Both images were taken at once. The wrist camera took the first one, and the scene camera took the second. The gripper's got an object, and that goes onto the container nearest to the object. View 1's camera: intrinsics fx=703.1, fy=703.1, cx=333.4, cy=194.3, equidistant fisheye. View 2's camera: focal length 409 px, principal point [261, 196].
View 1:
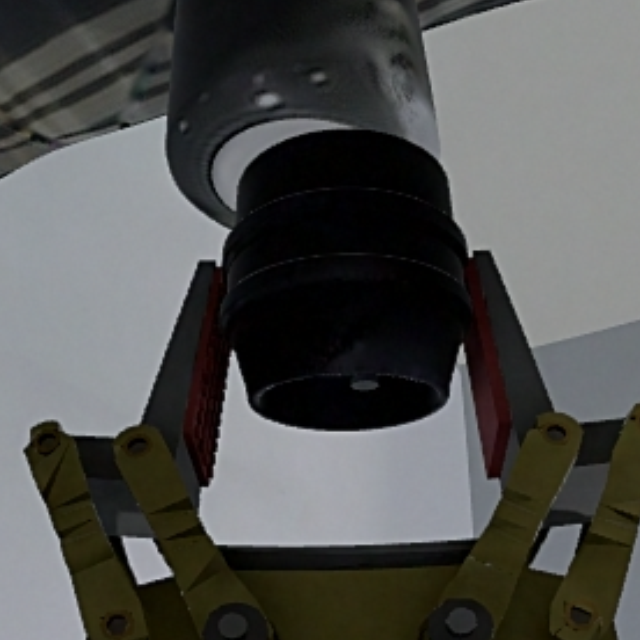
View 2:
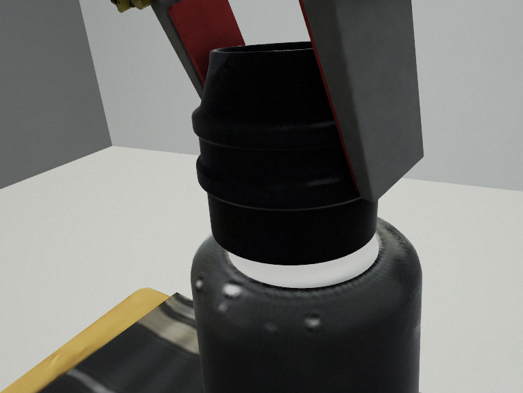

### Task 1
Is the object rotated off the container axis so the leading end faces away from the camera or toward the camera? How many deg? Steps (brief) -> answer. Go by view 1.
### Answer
Leading end at [343, 195]
50 mm back along its center line: [347, 363]
If it were straight, that would be at [345, 361]
The difference has a component of 1.9 px away from the camera
At about 1.56 px/mm, that's 1.9 / 1.56 = 1.2 mm
Its back end leans asin(1.2 / 50) = 1° that way, so its leading end points toward the camera
Final answer: toward, 1 degree
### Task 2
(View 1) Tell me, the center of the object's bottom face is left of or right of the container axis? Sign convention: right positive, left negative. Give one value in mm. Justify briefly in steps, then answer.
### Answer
Leading end at [343, 195], container at [302, 181]
Gap along the axis ≈ 1.3 mm
Pushed straight on, it lands at [343, 192]
Its miss has a component of 40.5 px right
Scale that way ≈ 3.59 px/mm
Offset = 40.5 / 3.59 = 11.3 mm
Final answer: 11.3
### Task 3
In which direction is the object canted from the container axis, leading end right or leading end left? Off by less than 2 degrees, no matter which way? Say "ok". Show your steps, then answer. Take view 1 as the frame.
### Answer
Leading end at [343, 195]
50 mm back along its center line: [347, 363]
If it were straight, that would be at [345, 361]
The difference has a component of 2.1 px right
At about 4.1 px/mm, that's 2.1 / 4.1 = 0.5 mm
Its back end leans asin(0.5 / 50) = 1° that way, so its leading end points left
Final answer: ok
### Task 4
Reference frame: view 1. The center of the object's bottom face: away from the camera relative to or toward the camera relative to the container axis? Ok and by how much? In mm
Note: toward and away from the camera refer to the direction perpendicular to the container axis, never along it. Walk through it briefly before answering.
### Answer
View 1: leading end at [343, 195], container at [302, 181]
View 2: leading end at [292, 222], container at [300, 241]
Let g be the gap along the axis, d the offset away from view 1's camera, and s the offset to the right in view 1
s ≈ 11.3 mm
In view 1 it looks 3.7 mm out along the axis: 0.8 g + 0.61 d - 0.02 s = 3.7
In view 2 it looks -2.7 mm across the axis (right is positive): 0.81 d - 0.59 s = -2.7
Solving: g = 1.2 mm, d = 4.9 mm
Final answer: away, 4.9 mm
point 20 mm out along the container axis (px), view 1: [301, 242]
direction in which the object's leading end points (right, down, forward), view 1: [-0.01, -0.82, 0.57]
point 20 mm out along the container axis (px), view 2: [298, 187]
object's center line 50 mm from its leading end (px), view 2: [288, 81]
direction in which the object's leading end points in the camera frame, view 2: [0.06, 0.92, 0.39]
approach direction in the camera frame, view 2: [0.07, 0.91, 0.41]
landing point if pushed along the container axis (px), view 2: [292, 225]
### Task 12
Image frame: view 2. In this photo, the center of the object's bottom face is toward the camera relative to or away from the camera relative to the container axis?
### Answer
away
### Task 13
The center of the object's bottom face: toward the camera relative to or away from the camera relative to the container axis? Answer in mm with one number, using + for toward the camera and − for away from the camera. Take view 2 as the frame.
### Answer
-12.0
